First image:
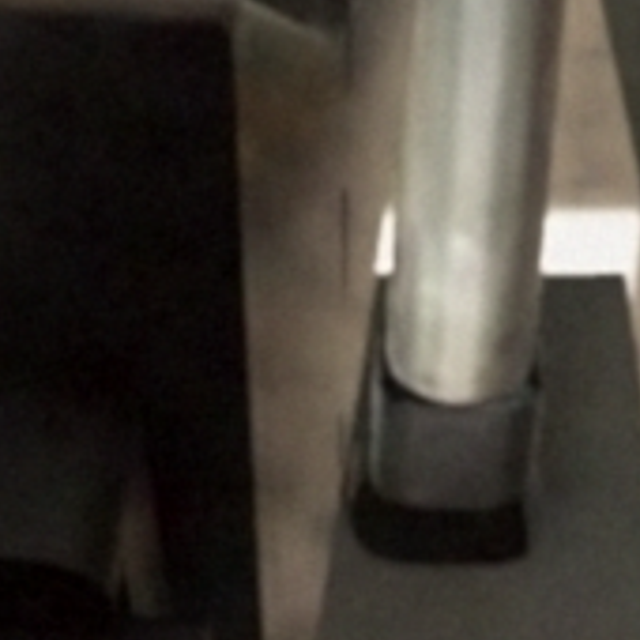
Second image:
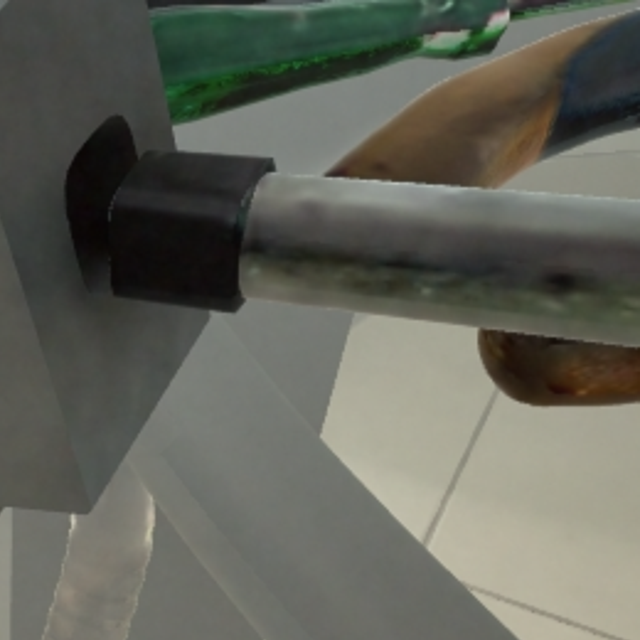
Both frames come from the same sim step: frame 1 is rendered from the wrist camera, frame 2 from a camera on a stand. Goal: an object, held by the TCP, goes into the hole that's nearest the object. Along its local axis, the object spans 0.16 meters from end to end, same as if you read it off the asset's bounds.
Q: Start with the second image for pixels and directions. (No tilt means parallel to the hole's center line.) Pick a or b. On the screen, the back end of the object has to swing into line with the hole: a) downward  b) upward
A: b

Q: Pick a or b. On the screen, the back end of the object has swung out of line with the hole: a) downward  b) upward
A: a

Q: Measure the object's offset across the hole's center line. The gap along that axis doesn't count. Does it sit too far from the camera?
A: Yes.

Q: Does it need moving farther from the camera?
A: No.

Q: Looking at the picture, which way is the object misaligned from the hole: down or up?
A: Down

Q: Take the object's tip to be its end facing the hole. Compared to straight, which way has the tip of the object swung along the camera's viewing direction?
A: Toward the camera

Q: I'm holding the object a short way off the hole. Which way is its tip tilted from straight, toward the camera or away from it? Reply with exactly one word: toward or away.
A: toward
